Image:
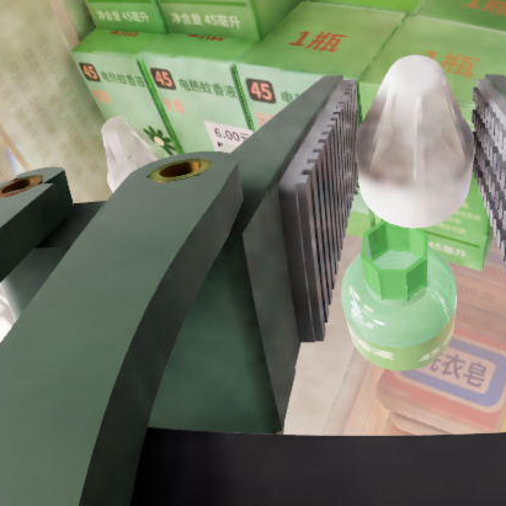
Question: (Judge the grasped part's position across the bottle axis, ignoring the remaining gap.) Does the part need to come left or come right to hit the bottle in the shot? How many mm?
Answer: Left, 6.4 mm

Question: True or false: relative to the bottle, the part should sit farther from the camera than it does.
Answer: True

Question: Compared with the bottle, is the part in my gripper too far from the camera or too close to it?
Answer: It's too close to the camera.

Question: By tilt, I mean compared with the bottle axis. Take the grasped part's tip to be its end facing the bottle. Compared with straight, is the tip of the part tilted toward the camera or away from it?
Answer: The tip is tilted 13° away from the camera.

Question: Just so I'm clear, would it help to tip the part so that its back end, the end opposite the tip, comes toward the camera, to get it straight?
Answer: No

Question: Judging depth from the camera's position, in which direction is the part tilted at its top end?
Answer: Toward the camera's position
